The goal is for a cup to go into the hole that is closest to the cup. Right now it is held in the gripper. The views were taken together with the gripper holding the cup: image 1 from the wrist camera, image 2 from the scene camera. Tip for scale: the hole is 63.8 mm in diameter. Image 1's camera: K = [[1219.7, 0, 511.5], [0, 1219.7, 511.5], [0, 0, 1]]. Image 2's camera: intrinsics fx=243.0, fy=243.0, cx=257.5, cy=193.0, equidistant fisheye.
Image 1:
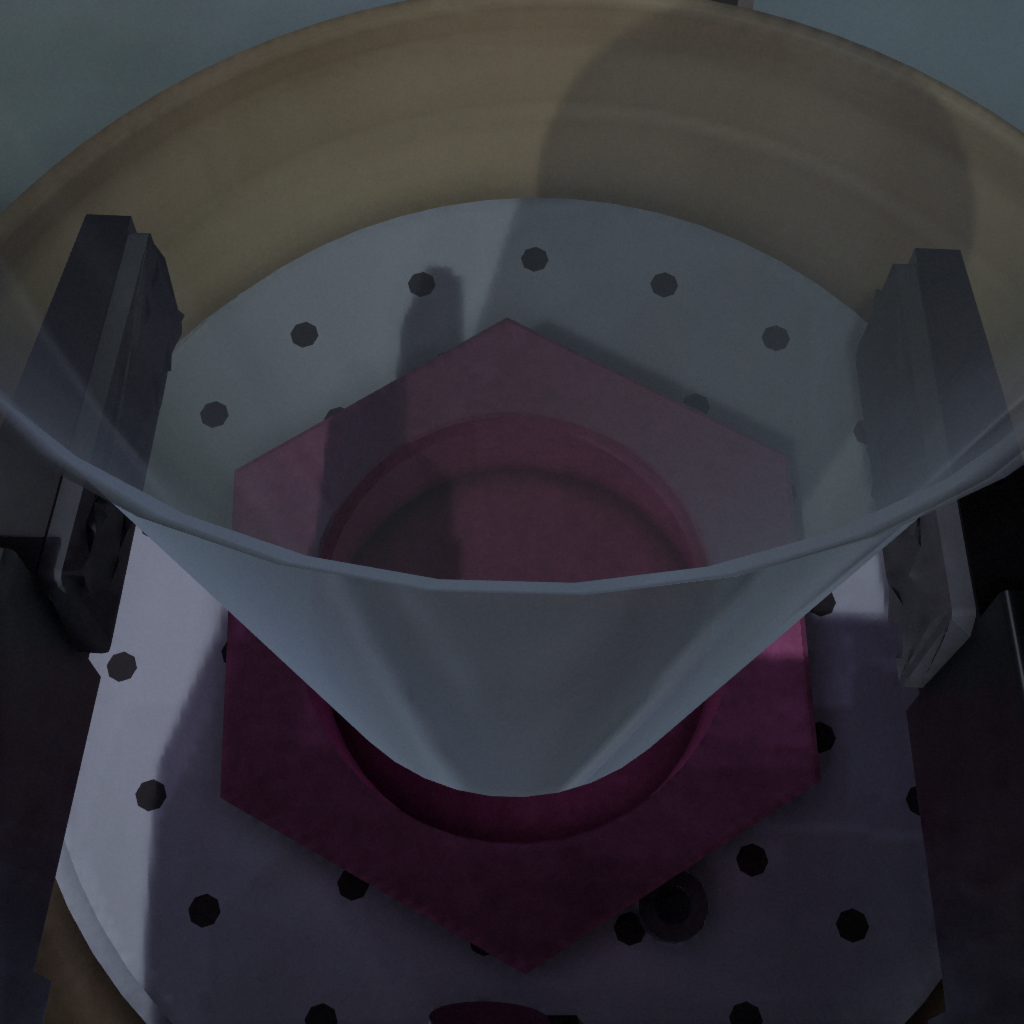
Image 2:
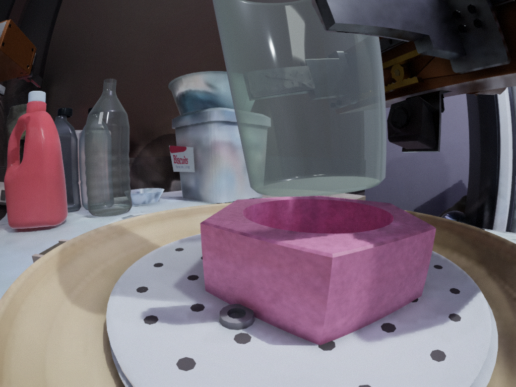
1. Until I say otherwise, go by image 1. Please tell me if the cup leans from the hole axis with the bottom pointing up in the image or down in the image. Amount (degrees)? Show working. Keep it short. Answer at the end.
Bottom at (513, 596)
50 mm back along its center line: (515, 429)
If it were straight, that would be at (507, 479)
The difference has a component of 51.3 px up in the image
At about 9.4 px/mm, that's 51.3 / 9.4 = 5.5 mm
Its back end leans asin(5.5 / 50) = 6° that way, so its bottom points down in the image
Answer: down, 6 degrees
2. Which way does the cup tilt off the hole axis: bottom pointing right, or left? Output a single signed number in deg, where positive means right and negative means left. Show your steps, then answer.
Bottom at (513, 596)
50 mm back along its center line: (515, 429)
If it were straight, that would be at (507, 479)
The difference has a component of 7.3 px right
At about 9.99 px/mm, that's 7.3 / 9.99 = 0.7 mm
Its back end leans asin(0.7 / 50) = 1° that way, so its bottom points left
Answer: -1
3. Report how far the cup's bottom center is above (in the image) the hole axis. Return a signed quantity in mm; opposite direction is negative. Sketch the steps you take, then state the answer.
Bottom at (513, 596), hole at (515, 618)
Gap along the axis ≈ 11.4 mm
Pushed straight in, it lands at (514, 614)
Its miss has a component of 4.0 px up in the image
Scale that way ≈ 6.66 px/mm
Offset = 4.0 / 6.66 = 0.6 mm
Answer: 0.6
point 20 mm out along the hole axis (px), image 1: (513, 585)
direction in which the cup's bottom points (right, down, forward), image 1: [0.00, 0.40, 0.92]
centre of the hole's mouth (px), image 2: (318, 211)
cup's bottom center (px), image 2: (318, 184)
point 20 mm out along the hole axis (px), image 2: (319, 163)
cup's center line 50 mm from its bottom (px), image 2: (304, 67)
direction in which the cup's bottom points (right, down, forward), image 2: [0.11, 0.98, 0.16]
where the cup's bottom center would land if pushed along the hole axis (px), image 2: (317, 211)
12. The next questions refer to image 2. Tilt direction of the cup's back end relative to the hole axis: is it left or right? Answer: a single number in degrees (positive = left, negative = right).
6
